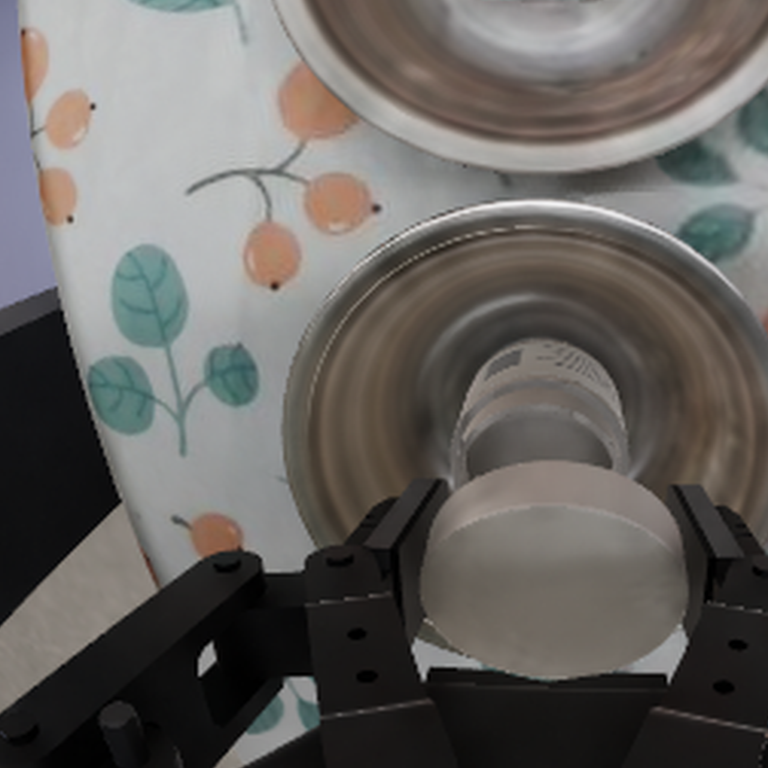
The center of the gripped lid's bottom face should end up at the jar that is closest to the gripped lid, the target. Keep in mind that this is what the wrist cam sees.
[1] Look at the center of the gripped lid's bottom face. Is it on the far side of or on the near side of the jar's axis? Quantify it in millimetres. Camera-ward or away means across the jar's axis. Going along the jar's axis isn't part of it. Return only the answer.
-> Near side, 3.4 mm
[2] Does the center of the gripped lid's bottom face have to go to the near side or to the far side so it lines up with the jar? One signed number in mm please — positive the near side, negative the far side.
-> -3.4
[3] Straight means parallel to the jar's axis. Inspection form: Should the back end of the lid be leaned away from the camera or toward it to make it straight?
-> The back end should be leaned 13° toward the camera.
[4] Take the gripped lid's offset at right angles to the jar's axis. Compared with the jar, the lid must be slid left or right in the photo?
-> Left
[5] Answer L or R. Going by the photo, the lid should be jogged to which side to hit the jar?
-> L
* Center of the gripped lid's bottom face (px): [555, 559]
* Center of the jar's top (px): [538, 483]
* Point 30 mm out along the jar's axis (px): [533, 548]
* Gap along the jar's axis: 39.1 mm
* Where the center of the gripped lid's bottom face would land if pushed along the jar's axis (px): [556, 472]
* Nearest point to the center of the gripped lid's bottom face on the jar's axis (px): [532, 572]
